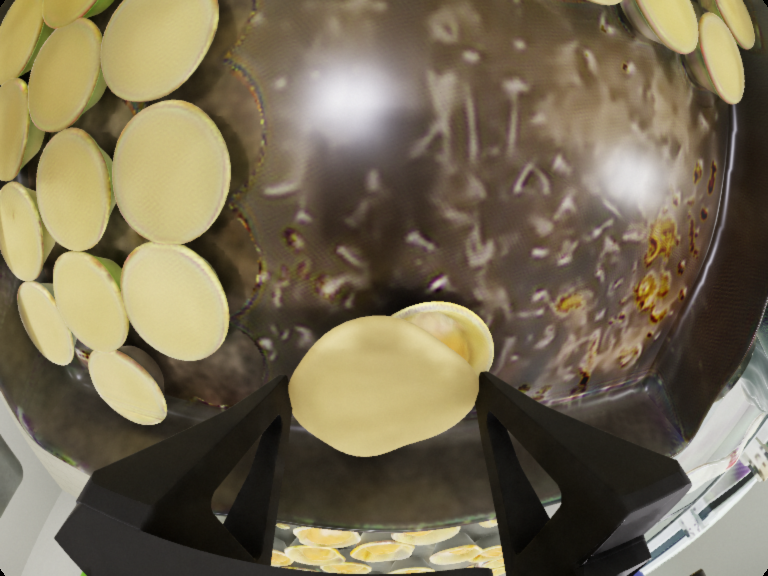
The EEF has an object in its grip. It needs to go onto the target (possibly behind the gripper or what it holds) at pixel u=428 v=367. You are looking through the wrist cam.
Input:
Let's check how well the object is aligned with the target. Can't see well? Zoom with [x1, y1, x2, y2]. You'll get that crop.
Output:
[140, 196, 520, 576]
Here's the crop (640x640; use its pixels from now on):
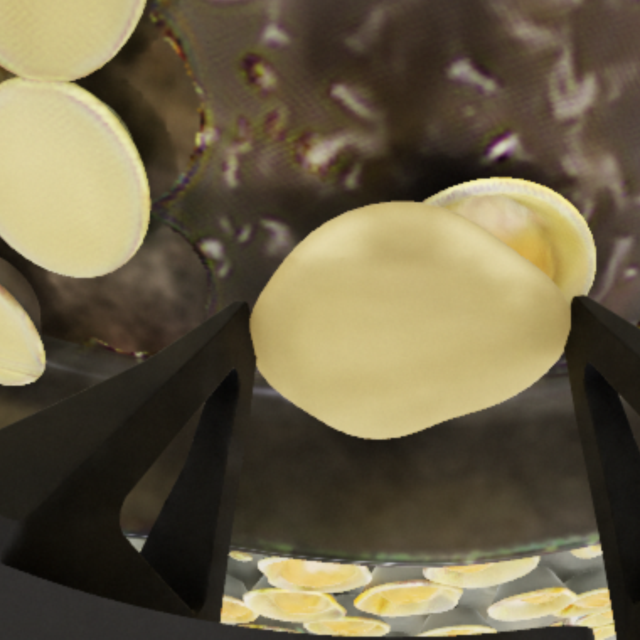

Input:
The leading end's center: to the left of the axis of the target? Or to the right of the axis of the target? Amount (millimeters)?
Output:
Left, 17.7 mm

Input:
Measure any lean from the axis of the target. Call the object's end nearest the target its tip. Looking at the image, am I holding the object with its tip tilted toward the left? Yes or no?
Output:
No

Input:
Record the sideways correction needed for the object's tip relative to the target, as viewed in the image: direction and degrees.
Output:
Left, 5°

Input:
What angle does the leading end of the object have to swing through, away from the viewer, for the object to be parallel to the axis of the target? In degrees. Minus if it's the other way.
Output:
+10
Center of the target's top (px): x=486, y=288
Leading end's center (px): x=411, y=324
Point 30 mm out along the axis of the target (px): x=513, y=384
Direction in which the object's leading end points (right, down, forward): [-0.01, -0.58, 0.82]
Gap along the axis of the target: 10.4 mm
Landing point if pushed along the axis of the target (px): x=408, y=293
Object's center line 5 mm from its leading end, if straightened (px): x=413, y=340
